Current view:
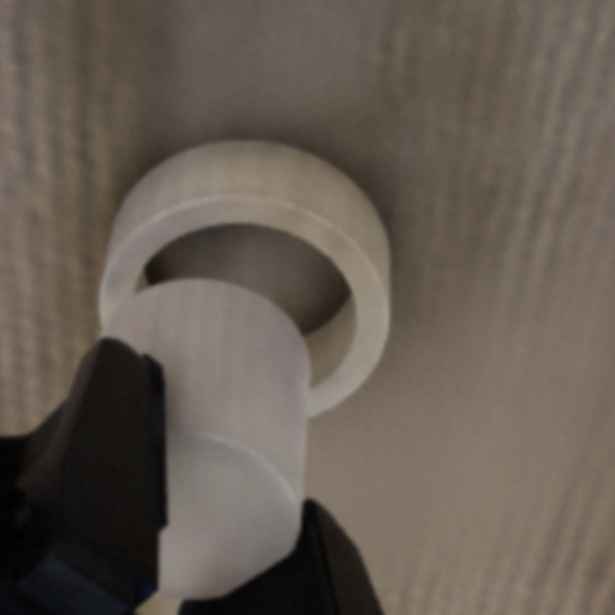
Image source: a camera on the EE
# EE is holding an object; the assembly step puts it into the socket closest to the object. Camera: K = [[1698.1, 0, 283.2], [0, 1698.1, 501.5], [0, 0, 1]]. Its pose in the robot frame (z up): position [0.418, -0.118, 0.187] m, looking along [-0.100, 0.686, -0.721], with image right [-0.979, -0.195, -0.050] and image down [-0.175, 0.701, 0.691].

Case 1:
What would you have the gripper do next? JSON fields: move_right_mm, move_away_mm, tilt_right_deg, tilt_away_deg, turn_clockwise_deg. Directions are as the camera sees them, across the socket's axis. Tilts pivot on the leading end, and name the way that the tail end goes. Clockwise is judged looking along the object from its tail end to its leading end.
{"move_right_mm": 4.8, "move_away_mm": 2.2, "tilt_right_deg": 0, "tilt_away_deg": 1, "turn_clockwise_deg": 0}
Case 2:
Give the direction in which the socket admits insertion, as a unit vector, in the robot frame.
[0.00, 0.00, -1.00]
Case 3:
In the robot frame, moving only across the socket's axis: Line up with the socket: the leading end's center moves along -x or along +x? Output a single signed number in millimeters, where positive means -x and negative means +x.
4.9
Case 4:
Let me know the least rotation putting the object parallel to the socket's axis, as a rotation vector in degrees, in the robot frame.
[-1, 0, 0]
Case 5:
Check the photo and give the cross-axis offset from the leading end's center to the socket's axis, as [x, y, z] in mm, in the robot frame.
[-4.9, 1.9, 0.0]
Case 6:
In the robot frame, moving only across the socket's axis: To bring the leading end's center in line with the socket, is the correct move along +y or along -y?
+y
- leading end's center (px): (203, 365)
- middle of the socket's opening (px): (243, 320)
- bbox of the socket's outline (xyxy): [129, 224, 357, 407]
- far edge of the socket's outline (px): (232, 406)
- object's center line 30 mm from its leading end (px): (182, 516)
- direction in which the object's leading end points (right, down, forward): [0.05, -0.68, 0.73]
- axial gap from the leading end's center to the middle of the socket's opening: 13.9 mm
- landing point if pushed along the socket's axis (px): (211, 303)
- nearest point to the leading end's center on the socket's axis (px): (236, 382)
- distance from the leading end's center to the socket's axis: 5.3 mm
